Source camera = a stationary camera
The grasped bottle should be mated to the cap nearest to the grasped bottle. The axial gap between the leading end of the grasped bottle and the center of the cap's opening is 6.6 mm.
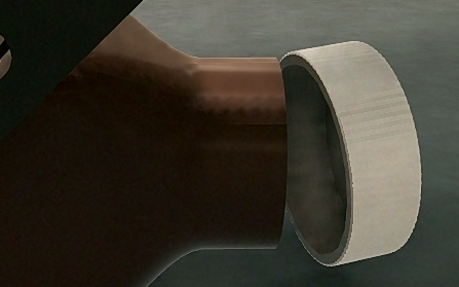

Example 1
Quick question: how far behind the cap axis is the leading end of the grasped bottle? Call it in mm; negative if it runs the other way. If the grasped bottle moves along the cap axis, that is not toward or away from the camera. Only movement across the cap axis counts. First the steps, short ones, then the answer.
Leading end at (273, 153), cap at (306, 160)
Gap along the axis ≈ 6.6 mm
Pushed straight in, it lands at (307, 147)
Its miss has a component of 3.4 px toward the viewer
Scale that way ≈ 1.83 px/mm
Offset = 3.4 / 1.83 = 1.9 mm
=> -1.9
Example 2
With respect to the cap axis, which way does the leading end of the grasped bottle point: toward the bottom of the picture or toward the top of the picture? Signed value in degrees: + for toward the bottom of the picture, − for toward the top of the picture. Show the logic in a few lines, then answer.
Leading end at (273, 153)
30 mm back along its center line: (109, 155)
If it were straight, that would be at (113, 185)
The difference has a component of 31.1 px toward the top of the picture
At about 5.61 px/mm, that's 31.1 / 5.61 = 5.5 mm
Its tail end leans asin(5.5 / 30) = 11° that way, so its leading end points toward the bottom of the picture
=> 11
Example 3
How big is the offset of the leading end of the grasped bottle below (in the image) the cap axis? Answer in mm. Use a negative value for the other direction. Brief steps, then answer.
Leading end at (273, 153), cap at (306, 160)
Gap along the axis ≈ 6.6 mm
Pushed straight in, it lands at (307, 147)
Its miss has a component of 13.2 px toward the top of the picture
Scale that way ≈ 5.4 px/mm
Offset = 13.2 / 5.4 = 2.4 mm
=> -2.4
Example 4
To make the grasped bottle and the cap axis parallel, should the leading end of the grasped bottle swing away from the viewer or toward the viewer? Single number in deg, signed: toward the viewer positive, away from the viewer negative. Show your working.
If it were straight, the grasped bottle would be seen about 72° from end-on
It's seen about 83° from end-on
Its tail end leans 83 - 72 = 11° away from the viewer, so its leading end points toward the viewer
=> -11
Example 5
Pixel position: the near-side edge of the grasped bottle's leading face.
(287, 146)
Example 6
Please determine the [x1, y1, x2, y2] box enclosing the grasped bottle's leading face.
[262, 57, 287, 248]
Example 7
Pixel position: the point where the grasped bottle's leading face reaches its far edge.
(262, 159)
